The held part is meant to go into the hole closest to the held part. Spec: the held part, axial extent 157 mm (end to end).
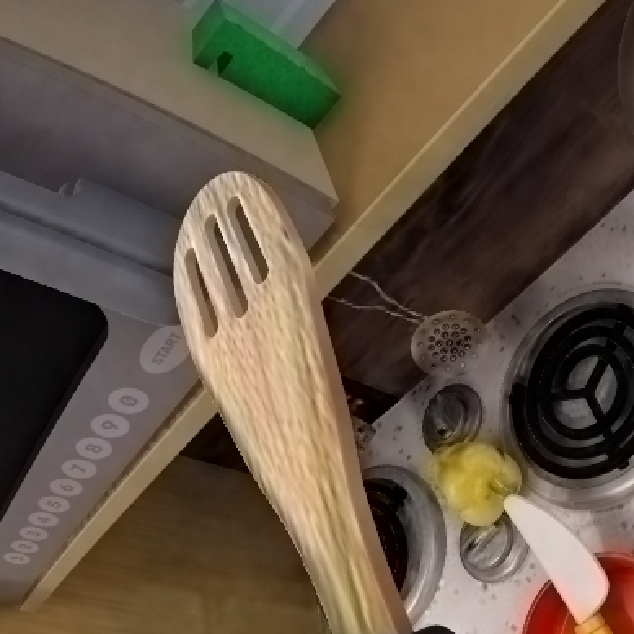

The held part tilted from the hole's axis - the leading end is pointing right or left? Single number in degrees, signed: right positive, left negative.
-7

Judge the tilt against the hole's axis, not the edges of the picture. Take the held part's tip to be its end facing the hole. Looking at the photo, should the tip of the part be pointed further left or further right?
It should be pointed further right.

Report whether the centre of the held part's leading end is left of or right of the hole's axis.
Left

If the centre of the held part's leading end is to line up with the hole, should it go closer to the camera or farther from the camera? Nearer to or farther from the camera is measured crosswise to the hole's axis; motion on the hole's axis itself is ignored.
Farther

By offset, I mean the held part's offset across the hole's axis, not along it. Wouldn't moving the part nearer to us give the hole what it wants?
No

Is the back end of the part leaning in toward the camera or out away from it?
away

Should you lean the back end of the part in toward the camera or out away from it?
toward

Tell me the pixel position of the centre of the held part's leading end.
(202, 195)

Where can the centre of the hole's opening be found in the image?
(198, 92)

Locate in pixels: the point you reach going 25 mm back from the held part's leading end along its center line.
(230, 271)

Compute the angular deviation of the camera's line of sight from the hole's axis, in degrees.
19

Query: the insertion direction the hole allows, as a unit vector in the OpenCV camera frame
[-0.16, -0.72, 0.67]

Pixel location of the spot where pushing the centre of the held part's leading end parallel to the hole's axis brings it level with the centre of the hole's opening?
(187, 83)
